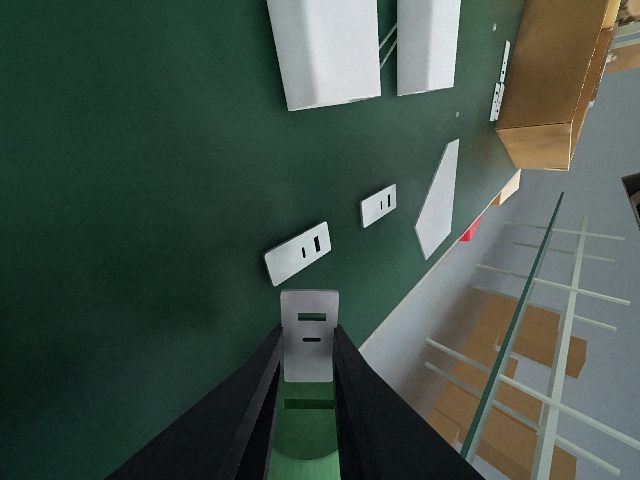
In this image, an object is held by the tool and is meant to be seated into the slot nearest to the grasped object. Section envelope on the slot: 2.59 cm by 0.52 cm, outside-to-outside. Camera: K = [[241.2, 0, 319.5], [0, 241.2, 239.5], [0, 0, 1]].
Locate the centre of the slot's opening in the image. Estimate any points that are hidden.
(308, 404)

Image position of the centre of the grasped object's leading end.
(308, 380)

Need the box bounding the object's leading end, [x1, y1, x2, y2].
[284, 378, 332, 382]

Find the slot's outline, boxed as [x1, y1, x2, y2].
[282, 398, 334, 409]

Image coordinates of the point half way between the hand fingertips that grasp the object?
(308, 334)

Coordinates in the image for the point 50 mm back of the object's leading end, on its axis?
(309, 292)

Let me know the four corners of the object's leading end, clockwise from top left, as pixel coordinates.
(285, 378), (332, 378), (332, 382), (284, 382)

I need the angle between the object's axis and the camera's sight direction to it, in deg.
36°

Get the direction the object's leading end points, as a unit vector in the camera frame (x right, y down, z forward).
[-0.03, 0.92, 0.40]

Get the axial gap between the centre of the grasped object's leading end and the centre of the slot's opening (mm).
18 mm

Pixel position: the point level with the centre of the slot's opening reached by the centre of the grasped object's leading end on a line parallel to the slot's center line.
(309, 409)

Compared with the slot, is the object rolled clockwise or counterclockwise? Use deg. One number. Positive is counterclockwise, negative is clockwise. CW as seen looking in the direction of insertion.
2

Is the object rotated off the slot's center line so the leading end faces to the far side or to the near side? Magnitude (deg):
Far side, 7°

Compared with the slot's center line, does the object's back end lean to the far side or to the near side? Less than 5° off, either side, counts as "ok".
Near side

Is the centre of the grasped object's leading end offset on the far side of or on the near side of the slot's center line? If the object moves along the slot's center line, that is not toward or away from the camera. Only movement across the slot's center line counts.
Near side

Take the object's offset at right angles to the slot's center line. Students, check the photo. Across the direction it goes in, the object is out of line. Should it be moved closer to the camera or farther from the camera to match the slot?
Farther
